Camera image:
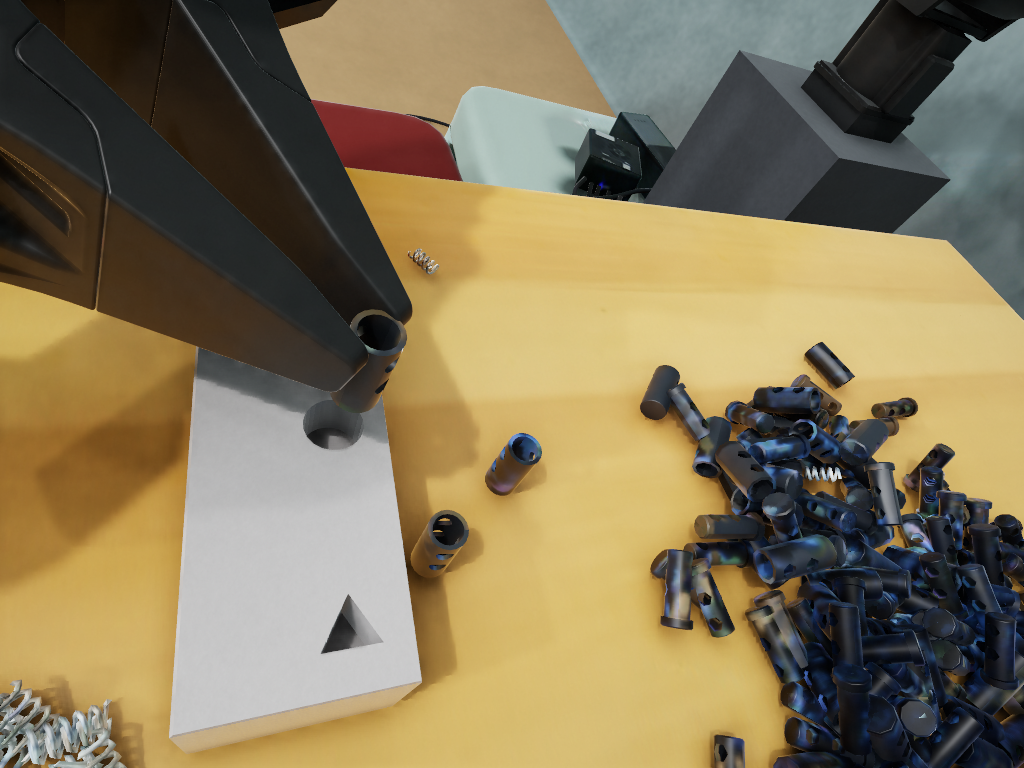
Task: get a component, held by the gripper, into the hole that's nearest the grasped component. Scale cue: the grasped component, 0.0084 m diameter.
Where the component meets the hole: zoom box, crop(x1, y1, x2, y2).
crop(180, 250, 450, 520)
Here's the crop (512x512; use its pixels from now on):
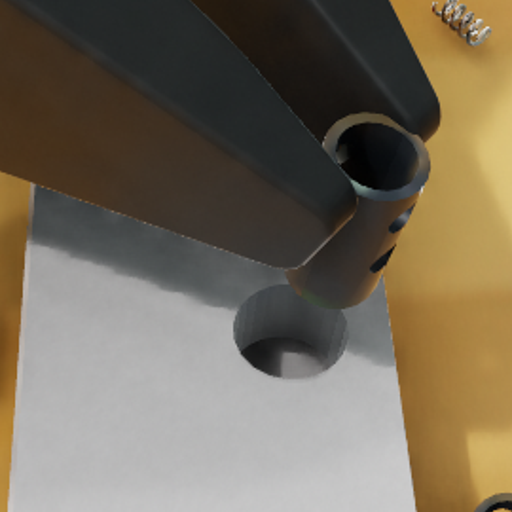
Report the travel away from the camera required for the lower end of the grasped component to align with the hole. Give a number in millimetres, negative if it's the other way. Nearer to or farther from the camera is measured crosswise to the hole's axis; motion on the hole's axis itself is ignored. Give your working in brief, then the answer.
Lower end at (330, 270), hole at (291, 330)
Gap along the axis ≈ 15.0 mm
Pushed straight in, it lands at (311, 352)
Its miss has a component of 18.7 px towards the camera
Scale that way ≈ 8.49 px/mm
Offset = 18.7 / 8.49 = 2.2 mm
Answer: 2.2
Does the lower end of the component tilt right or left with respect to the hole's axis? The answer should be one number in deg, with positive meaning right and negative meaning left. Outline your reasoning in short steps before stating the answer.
Lower end at (330, 270)
10 mm back along its center line: (355, 211)
If it were straight, that would be at (346, 204)
The difference has a component of 10.0 px right
At about 12.29 px/mm, that's 10.0 / 12.29 = 0.8 mm
Its tail end leans asin(0.8 / 10) = 5° that way, so its lower end points left
Answer: -5
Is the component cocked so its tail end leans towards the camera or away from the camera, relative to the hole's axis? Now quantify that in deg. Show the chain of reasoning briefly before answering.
Lower end at (330, 270)
10 mm back along its center line: (355, 211)
If it were straight, that would be at (346, 204)
The difference has a component of 4.7 px towards the camera
At about 9.34 px/mm, that's 4.7 / 9.34 = 0.5 mm
Its tail end leans asin(0.5 / 10) = 3° that way, so its lower end points away from the camera
Answer: 3° towards
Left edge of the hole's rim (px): (234, 319)
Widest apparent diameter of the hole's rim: 115 px
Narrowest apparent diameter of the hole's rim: 94 px
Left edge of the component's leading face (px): (283, 258)
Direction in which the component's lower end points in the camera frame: [-0.41, 0.51, 0.75]
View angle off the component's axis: 32°
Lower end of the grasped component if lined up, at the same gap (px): (309, 245)
